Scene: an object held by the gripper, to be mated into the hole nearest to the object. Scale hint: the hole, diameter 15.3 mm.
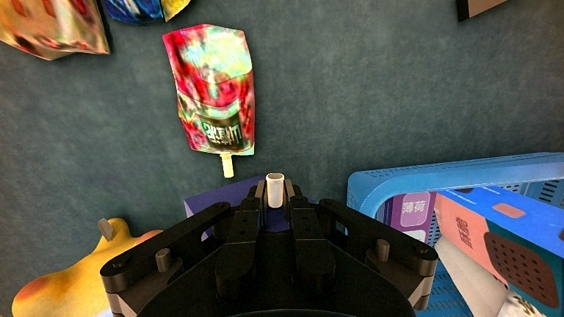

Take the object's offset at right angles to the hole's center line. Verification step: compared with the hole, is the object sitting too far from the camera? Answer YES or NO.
NO
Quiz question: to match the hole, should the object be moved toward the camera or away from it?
Away from it
